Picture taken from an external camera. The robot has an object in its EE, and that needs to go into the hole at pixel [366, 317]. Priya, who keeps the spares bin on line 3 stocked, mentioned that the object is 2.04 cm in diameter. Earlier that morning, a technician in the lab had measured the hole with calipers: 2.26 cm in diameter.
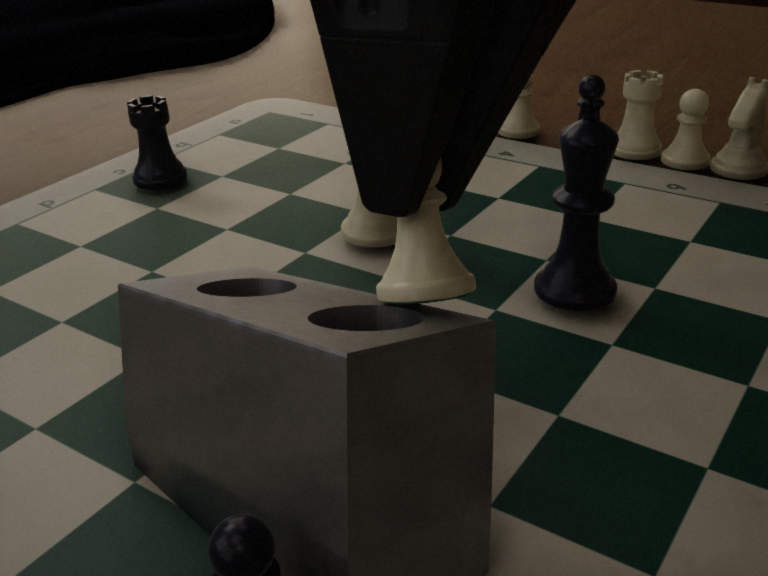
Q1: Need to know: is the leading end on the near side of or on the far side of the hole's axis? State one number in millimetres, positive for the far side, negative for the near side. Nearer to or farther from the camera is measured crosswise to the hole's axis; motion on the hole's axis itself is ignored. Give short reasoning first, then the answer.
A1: Leading end at (426, 296), hole at (366, 317)
Gap along the axis ≈ 1.7 mm
Pushed straight in, it lands at (426, 304)
Its miss has a component of 12.6 px to the far side
Scale that way ≈ 1.07 px/mm
Offset = 12.6 / 1.07 = 11.8 mm
Answer: +11.8
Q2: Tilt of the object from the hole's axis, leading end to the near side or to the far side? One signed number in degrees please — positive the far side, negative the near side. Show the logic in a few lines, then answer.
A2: Leading end at (426, 296)
10 mm back along its center line: (421, 248)
If it were straight, that would be at (427, 248)
The difference has a component of 0.5 px to the far side
At about 0.71 px/mm, that's 0.5 / 0.71 = 0.7 mm
Its back end leans asin(0.7 / 10) = 4° that way, so its leading end points to the near side
Answer: -4
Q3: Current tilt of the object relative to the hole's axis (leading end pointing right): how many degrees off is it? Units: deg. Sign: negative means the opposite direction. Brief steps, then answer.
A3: Leading end at (426, 296)
10 mm back along its center line: (421, 248)
If it were straight, that would be at (427, 248)
The difference has a component of 5.5 px left
At about 4.89 px/mm, that's 5.5 / 4.89 = 1.1 mm
Its back end leans asin(1.1 / 10) = 6° that way, so its leading end points right
Answer: +6
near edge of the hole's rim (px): (363, 331)
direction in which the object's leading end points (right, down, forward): [0.11, 0.99, 0.11]
